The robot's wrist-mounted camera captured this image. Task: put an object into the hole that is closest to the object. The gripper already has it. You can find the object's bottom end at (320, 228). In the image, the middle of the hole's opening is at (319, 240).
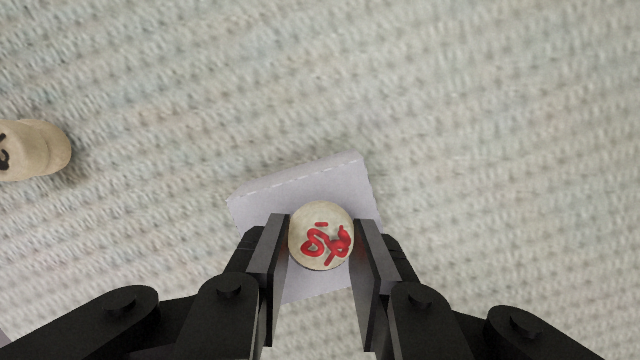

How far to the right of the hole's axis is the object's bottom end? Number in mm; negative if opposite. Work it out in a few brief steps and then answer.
Leading end at (320, 228), hole at (319, 240)
Gap along the axis ≈ 1.7 mm
Pushed straight in, it lands at (320, 226)
Its miss has a component of 1.3 px right
Scale that way ≈ 2.53 px/mm
Offset = 1.3 / 2.53 = 0.5 mm
Final answer: 0.5
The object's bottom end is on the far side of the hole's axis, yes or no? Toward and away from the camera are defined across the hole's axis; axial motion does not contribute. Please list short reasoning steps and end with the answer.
Leading end at (320, 228), hole at (319, 240)
Gap along the axis ≈ 1.7 mm
Pushed straight in, it lands at (320, 226)
Its miss has a component of 14.1 px to the near side
Scale that way ≈ 2.34 px/mm
Offset = 14.1 / 2.34 = 6.0 mm
Final answer: No
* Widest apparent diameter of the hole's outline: 69 px
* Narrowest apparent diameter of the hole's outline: 63 px
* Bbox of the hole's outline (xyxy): [285, 208, 353, 271]
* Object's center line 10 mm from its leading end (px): (320, 240)
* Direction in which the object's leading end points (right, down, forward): [0.00, -0.24, 0.97]
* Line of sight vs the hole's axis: 26°
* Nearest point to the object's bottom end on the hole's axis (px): (319, 242)
